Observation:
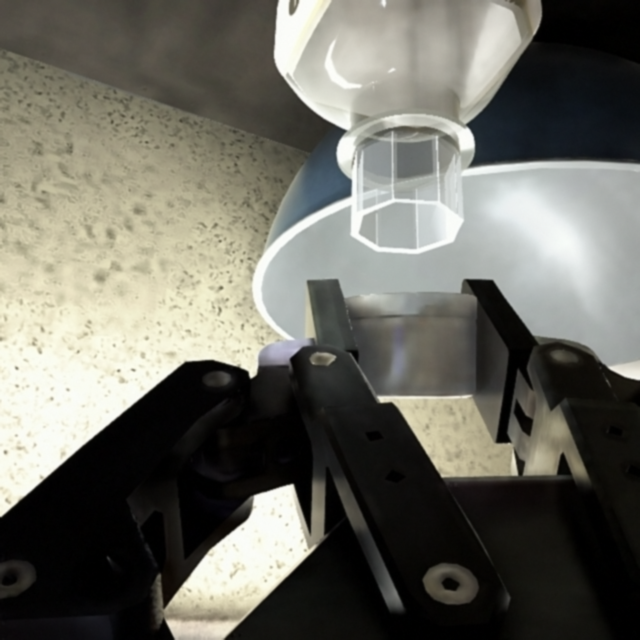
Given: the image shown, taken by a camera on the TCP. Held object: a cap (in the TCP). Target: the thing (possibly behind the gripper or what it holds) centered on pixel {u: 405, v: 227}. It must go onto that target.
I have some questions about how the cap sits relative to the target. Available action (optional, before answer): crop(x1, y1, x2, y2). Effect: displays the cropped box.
crop(260, 160, 580, 480)
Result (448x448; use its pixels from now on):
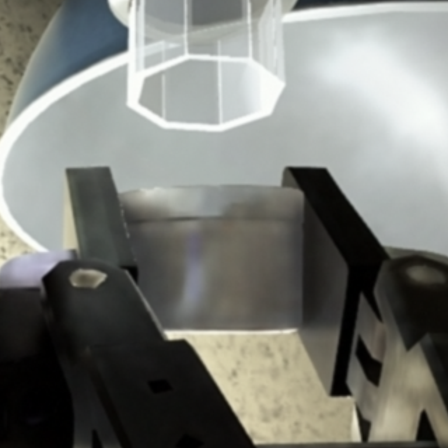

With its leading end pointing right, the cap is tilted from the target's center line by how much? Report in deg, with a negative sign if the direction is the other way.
0

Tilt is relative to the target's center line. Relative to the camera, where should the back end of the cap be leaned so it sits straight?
Toward the camera

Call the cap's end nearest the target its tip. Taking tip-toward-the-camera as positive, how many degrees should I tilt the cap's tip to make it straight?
-17 degrees
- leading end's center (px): (203, 195)
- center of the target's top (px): (204, 95)
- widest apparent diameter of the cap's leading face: 199 px
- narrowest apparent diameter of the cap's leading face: 21 px
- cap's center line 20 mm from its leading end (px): (206, 321)
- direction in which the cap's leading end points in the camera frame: [-0.01, -1.00, 0.08]
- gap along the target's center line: 18 mm
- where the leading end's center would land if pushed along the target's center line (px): (202, 95)
